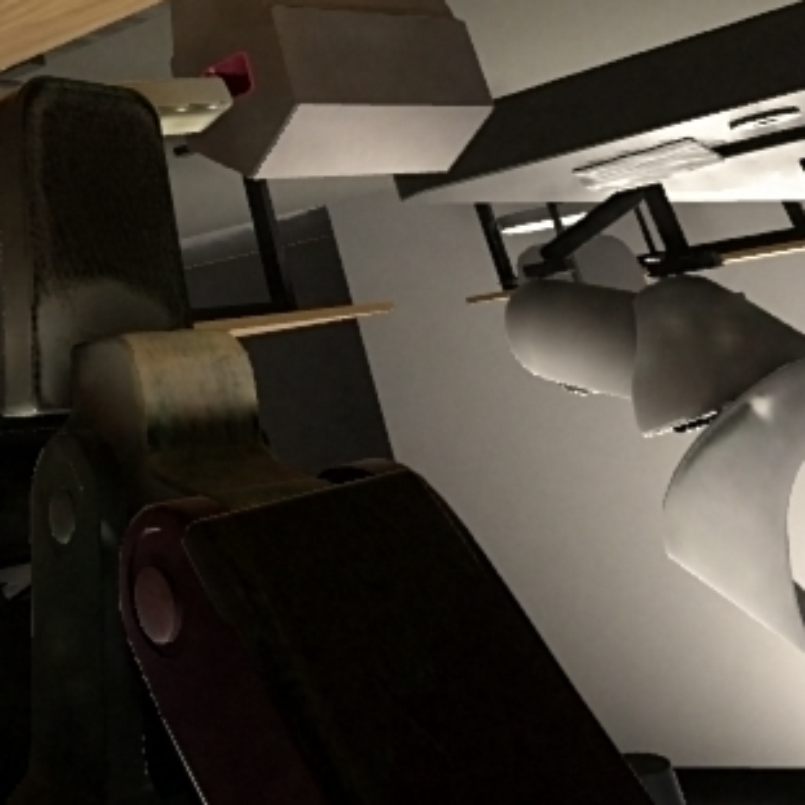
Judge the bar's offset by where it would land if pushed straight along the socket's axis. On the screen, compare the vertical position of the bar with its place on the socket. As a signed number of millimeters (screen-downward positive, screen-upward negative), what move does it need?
-3.5 mm
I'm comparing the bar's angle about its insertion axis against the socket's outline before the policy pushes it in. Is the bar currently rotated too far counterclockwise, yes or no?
Yes.
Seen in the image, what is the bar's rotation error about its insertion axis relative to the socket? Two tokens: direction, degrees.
anticlockwise 13
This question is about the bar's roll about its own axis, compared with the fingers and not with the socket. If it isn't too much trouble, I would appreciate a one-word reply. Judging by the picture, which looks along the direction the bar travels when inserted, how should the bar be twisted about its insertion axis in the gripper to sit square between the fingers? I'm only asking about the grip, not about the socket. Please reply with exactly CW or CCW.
CW
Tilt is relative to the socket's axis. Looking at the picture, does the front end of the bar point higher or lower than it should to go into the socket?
higher
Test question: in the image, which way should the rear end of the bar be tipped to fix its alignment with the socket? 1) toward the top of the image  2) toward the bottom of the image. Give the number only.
1
